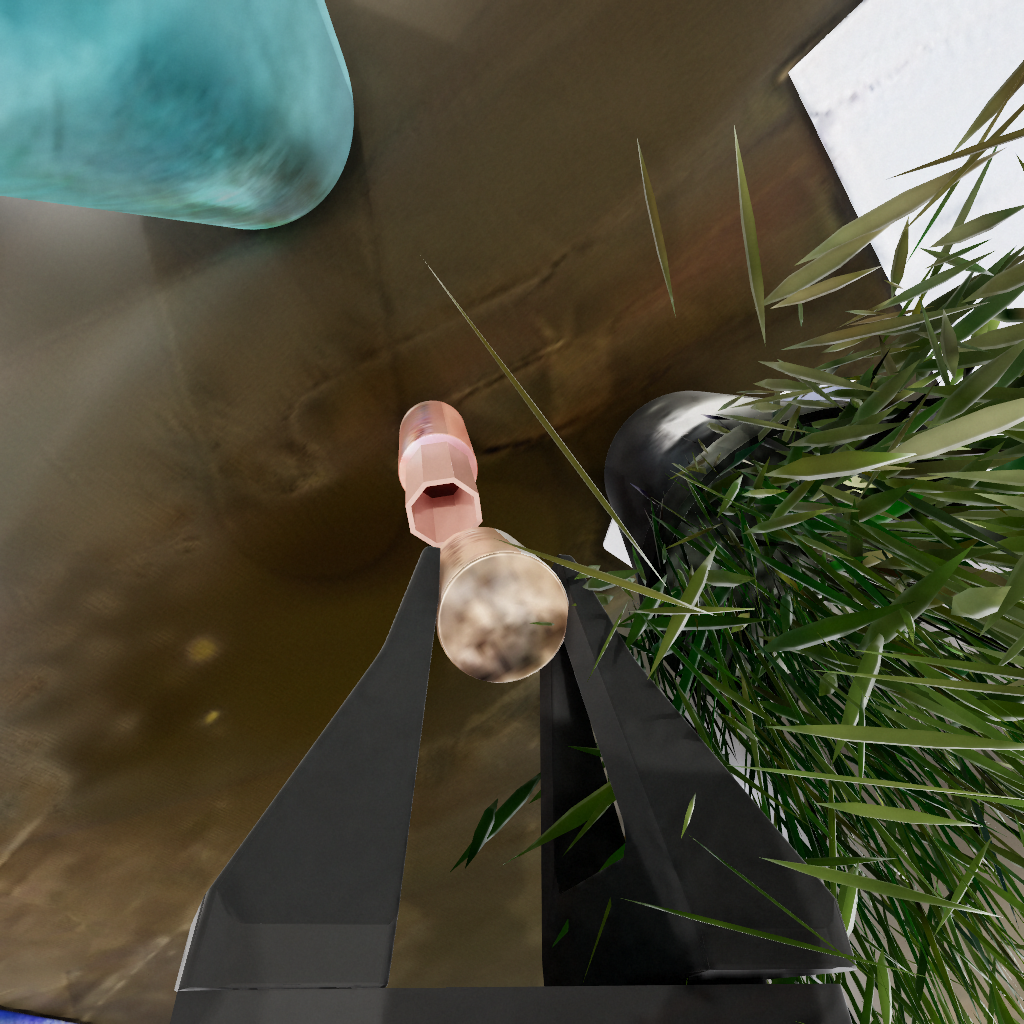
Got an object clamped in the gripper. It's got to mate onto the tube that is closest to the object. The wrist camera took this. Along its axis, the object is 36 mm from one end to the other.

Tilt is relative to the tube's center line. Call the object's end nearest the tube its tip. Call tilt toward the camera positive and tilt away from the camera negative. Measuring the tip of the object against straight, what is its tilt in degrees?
-17°

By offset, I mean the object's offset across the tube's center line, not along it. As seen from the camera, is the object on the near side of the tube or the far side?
far

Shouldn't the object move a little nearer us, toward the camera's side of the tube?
Yes

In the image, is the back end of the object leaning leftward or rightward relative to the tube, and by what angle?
Rightward, 4°

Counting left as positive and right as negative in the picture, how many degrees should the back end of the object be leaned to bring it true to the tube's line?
4°

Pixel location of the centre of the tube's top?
(444, 513)

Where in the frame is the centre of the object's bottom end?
(480, 577)

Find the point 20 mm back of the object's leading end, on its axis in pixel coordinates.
(492, 597)

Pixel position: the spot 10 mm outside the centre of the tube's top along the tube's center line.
(446, 529)

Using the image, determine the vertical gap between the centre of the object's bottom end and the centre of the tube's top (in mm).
16.3 mm

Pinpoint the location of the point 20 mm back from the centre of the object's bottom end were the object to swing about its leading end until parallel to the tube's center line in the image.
(490, 623)

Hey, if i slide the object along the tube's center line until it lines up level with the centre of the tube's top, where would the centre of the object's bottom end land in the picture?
(473, 548)
